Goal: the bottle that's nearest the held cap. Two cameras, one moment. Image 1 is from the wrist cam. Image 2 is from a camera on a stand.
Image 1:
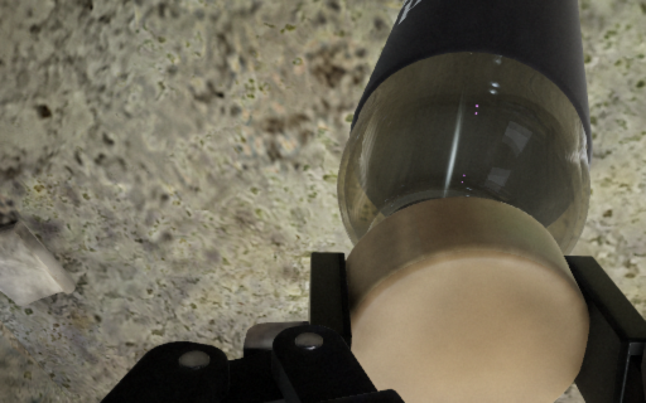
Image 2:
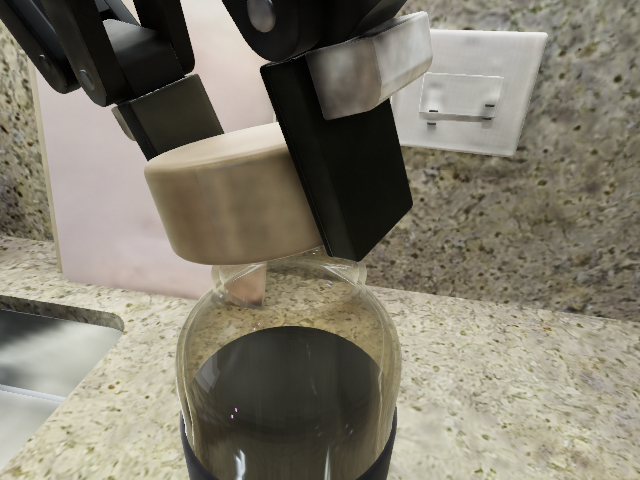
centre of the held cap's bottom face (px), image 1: [449, 289]
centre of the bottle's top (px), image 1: [447, 261]
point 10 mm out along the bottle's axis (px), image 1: [442, 288]
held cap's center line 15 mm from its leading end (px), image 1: [460, 333]
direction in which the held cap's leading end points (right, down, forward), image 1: [-0.01, -0.51, 0.86]
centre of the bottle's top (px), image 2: [290, 265]
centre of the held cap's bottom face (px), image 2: [276, 221]
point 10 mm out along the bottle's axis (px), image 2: [290, 232]
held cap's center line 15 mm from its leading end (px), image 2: [261, 162]
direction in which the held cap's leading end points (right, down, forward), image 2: [0.19, 0.91, 0.38]
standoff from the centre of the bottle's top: 14 mm
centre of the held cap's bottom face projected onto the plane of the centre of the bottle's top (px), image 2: [277, 268]
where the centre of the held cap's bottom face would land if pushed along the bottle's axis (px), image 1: [455, 251]
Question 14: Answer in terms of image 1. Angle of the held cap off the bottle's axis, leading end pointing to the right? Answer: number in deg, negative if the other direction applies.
-13.8
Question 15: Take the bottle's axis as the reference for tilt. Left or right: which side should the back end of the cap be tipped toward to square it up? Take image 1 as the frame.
Left
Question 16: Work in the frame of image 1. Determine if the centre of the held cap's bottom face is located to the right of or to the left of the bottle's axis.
right
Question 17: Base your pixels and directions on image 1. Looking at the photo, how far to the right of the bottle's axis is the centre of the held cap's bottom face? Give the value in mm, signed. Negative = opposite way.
2
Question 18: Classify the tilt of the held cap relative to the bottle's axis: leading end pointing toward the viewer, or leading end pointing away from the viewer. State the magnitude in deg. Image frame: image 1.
away, 4.1°
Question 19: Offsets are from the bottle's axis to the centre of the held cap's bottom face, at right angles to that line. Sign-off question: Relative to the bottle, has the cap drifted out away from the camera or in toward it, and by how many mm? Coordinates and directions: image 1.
In toward the camera, 3 mm
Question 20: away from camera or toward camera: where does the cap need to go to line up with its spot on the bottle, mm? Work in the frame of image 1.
away from camera, 3 mm
